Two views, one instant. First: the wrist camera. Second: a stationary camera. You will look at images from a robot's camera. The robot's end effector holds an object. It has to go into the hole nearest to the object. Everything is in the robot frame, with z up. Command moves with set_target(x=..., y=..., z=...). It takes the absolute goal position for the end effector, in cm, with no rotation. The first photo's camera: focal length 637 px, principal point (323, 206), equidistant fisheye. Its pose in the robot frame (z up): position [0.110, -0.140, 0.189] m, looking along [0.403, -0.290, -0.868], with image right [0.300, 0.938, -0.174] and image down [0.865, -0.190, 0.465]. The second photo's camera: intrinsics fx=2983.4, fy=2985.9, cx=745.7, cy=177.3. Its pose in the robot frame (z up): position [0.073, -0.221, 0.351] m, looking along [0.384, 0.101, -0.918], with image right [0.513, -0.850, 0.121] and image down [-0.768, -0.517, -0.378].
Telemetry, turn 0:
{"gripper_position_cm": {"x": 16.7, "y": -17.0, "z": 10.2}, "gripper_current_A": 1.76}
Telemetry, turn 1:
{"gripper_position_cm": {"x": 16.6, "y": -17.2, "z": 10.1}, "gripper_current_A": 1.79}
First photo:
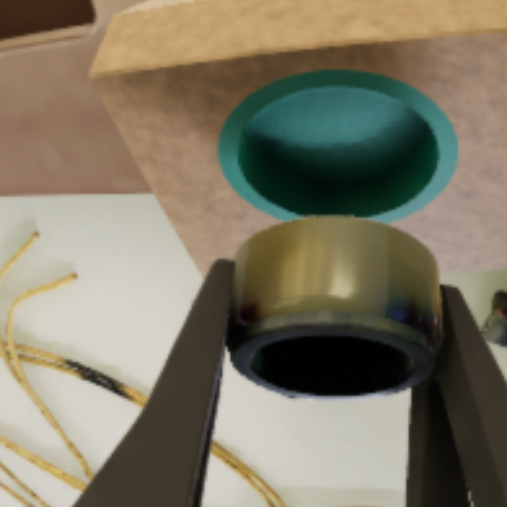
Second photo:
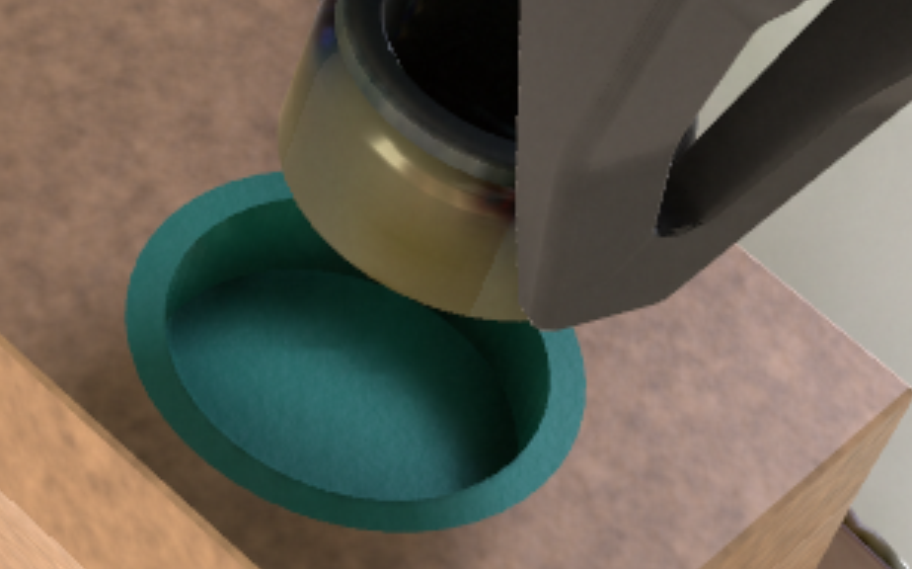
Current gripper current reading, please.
1.79 A
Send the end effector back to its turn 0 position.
set_target(x=16.7, y=-17.0, z=10.2)
